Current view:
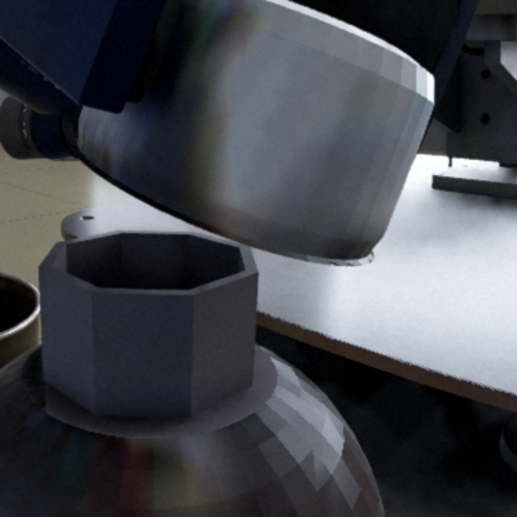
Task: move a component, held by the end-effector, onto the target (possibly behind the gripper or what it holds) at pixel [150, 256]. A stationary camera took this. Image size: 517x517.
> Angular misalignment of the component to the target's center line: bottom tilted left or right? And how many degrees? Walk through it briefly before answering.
Bottom at (224, 195)
10 mm back along its center line: (260, 100)
If it were straight, that would be at (225, 94)
The difference has a component of 35.5 px right
At about 10.18 px/mm, that's 35.5 / 10.18 = 3.5 mm
Its upper end leans asin(3.5 / 10) = 20° that way, so its bottom points left
Answer: 20° left
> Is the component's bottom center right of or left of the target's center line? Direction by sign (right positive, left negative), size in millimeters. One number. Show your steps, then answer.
Bottom at (224, 195), target at (150, 256)
Gap along the axis ≈ 9.8 mm
Pushed straight on, it lands at (223, 288)
Its miss has a component of 72.6 px right
Scale that way ≈ 9.07 px/mm
Offset = 72.6 / 9.07 = 8.0 mm
Answer: 8.0
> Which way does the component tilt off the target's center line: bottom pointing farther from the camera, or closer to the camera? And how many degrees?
1° farther
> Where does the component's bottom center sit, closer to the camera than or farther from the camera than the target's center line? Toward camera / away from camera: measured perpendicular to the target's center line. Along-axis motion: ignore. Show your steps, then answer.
Bottom at (224, 195), target at (150, 256)
Gap along the axis ≈ 9.8 mm
Pushed straight on, it lands at (223, 288)
Its miss has a component of 31.5 px closer to the camera
Scale that way ≈ 2.9 px/mm
Offset = 31.5 / 2.9 = 10.9 mm
Answer: Closer
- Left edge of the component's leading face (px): (73, 139)
